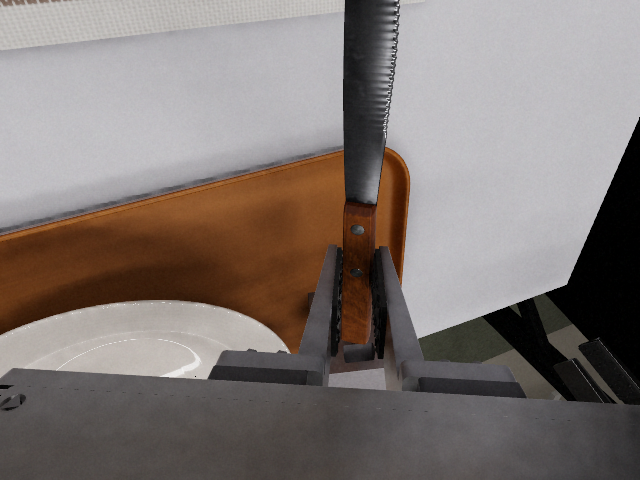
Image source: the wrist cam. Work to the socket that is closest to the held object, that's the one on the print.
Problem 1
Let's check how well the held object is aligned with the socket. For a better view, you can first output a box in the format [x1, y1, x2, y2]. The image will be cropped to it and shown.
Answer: [300, 260, 430, 390]
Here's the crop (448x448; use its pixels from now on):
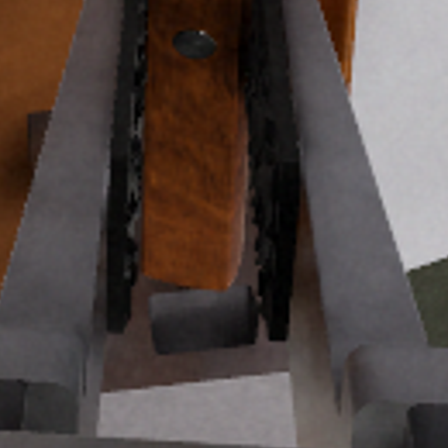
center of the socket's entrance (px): (204, 319)
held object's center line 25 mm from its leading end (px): (196, 175)
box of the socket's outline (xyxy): [147, 284, 258, 355]
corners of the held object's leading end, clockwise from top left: (153, 233), (242, 248), (233, 298), (142, 281)
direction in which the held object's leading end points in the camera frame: [0.04, 0.72, 0.69]
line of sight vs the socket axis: 37°
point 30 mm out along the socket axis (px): (199, 202)
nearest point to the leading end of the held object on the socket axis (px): (202, 263)
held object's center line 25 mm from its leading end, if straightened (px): (187, 161)
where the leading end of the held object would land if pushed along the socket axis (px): (195, 320)

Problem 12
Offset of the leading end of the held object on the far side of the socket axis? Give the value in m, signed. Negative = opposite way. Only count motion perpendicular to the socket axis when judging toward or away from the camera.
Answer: -0.0003

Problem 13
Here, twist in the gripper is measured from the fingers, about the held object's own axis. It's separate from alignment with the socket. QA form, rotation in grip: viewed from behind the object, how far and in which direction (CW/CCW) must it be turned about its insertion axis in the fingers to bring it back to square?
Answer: 9° CCW

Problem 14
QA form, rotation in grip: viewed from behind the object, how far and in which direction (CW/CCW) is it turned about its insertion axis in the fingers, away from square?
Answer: 9° CW

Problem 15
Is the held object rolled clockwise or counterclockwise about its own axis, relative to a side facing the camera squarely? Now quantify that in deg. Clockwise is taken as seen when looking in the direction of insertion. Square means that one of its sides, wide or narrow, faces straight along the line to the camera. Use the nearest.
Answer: 8° clockwise

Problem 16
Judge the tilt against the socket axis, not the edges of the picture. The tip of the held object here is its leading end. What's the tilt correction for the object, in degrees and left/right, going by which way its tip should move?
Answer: 3° right

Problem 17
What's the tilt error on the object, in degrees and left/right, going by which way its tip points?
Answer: 3° left

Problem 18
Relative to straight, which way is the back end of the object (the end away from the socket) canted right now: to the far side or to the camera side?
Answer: Camera side

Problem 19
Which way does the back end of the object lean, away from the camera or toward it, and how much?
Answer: Toward the camera, 6 degrees.

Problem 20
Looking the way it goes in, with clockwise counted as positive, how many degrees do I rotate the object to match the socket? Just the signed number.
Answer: -18

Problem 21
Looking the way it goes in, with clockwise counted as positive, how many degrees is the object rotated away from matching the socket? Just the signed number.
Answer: +18
